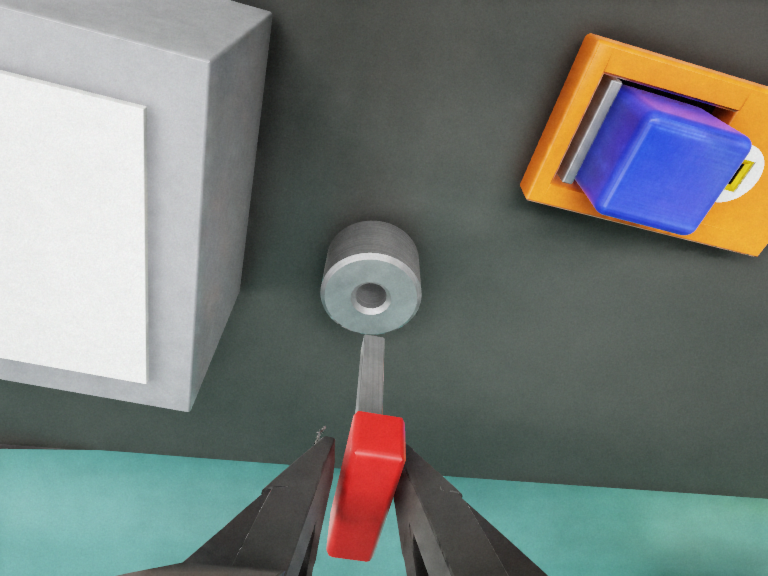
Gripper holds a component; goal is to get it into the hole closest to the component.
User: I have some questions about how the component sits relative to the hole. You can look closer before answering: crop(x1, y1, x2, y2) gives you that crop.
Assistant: crop(290, 210, 470, 390)
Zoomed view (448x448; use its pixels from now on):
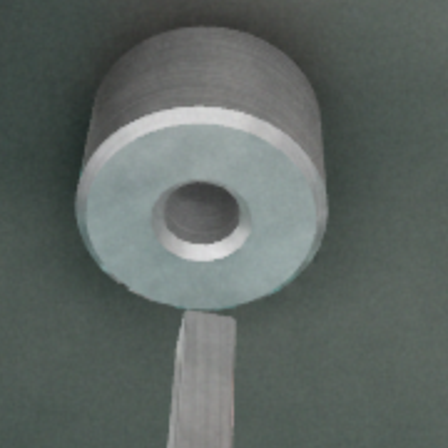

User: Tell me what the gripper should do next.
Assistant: Tilt the component's back end 4° away from the viewer, pivoting on its leading end. Then push it straight in.
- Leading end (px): (205, 331)
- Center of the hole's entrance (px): (201, 220)
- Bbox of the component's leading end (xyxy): [176, 306, 236, 355]
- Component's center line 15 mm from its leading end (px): (202, 395)
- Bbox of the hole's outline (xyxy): [153, 181, 248, 258]
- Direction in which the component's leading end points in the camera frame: [0.02, -0.52, 0.85]
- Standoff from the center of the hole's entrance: 2.93 cm
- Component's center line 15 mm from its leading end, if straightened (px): (202, 400)
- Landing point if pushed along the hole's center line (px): (211, 219)
